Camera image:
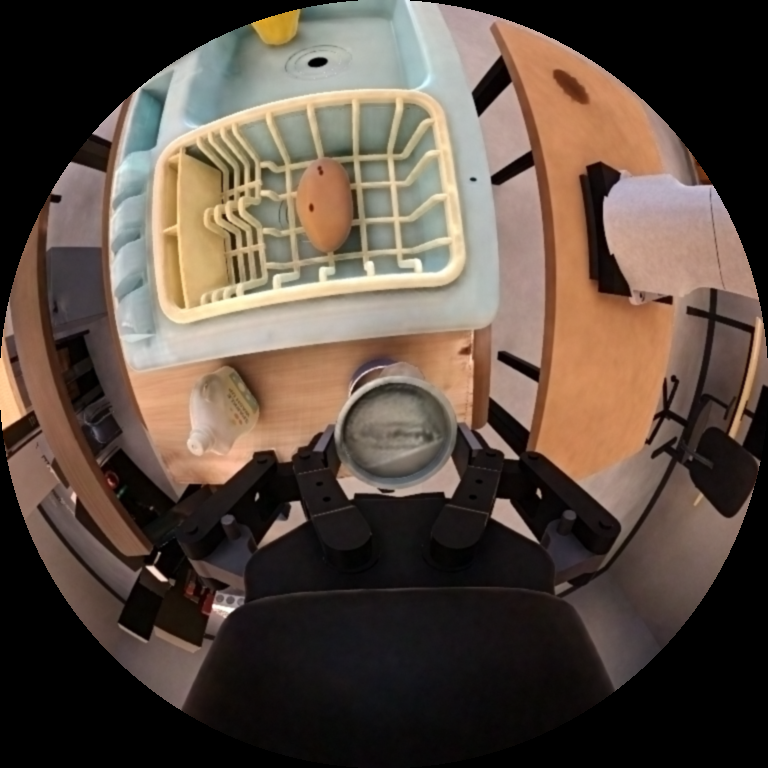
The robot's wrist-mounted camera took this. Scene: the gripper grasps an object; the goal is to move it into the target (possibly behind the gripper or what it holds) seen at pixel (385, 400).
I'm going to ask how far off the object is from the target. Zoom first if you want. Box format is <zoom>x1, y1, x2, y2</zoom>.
<zoom>270, 290, 500, 520</zoom>
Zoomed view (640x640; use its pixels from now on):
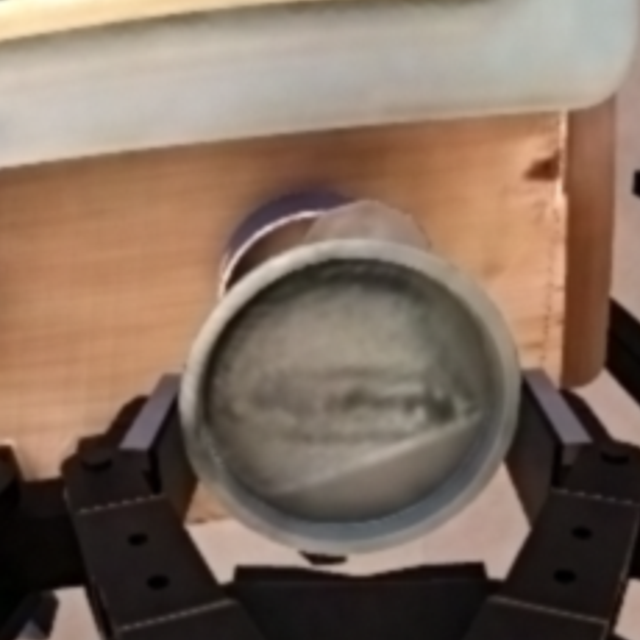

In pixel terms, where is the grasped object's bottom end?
[349, 395]

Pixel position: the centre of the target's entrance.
[320, 308]

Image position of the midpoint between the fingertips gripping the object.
[354, 416]

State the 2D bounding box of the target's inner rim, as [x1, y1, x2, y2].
[223, 216, 414, 391]

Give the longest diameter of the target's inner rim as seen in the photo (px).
195 px

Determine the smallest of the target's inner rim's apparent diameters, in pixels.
176 px

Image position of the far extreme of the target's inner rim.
[344, 389]

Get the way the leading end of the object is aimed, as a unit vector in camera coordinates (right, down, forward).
[-0.08, -0.22, 0.97]

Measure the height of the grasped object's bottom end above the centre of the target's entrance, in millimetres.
79.9 mm

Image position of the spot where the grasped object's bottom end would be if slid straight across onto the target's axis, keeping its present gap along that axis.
[364, 462]

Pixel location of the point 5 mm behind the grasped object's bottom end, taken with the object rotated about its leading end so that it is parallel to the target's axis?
[353, 408]

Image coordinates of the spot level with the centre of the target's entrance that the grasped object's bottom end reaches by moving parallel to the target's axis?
[308, 257]

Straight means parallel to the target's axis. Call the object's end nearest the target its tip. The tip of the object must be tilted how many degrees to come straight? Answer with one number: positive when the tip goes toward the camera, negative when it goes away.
+8°

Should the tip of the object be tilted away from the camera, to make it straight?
No

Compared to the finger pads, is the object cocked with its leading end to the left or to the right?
Left

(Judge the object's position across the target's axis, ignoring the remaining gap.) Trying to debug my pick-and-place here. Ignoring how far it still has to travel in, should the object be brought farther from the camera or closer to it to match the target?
Farther
